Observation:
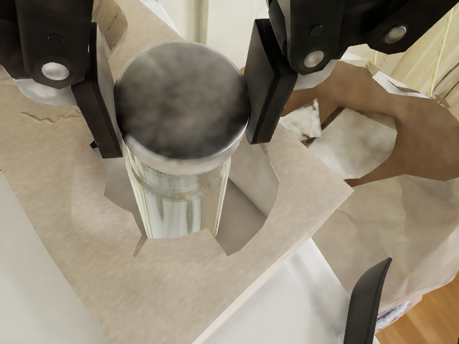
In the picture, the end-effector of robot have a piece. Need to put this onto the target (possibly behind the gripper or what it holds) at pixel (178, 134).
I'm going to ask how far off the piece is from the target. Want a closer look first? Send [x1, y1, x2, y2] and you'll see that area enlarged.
[90, 70, 270, 250]
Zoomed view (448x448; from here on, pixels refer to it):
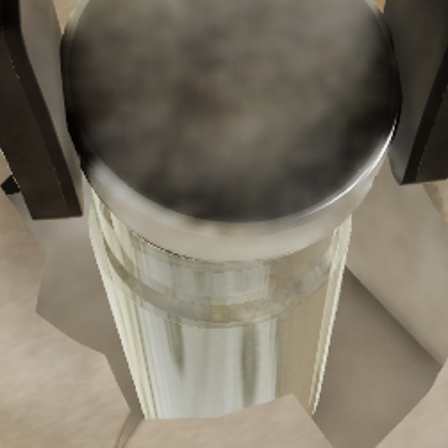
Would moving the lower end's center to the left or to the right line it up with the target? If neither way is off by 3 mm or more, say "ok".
ok
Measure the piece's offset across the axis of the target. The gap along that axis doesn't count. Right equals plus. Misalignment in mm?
2 mm
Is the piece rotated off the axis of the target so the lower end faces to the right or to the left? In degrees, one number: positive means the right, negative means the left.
-2
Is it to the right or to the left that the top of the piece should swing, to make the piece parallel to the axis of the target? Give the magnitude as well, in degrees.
2 deg left
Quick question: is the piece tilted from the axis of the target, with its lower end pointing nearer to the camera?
no
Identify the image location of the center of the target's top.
(220, 160)
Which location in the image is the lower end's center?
(233, 113)
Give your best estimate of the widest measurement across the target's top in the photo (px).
258
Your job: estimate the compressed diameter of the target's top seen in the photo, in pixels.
205
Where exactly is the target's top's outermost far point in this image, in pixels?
(217, 63)
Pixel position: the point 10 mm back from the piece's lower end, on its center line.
(235, 80)
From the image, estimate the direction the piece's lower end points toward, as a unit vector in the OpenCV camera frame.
[-0.15, 0.27, 0.95]
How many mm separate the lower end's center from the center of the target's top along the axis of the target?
10 mm
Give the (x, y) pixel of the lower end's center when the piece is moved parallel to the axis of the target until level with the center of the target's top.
(234, 156)
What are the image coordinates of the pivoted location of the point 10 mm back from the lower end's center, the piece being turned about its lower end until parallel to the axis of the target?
(231, 64)
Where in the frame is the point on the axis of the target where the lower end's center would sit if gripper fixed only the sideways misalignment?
(218, 116)
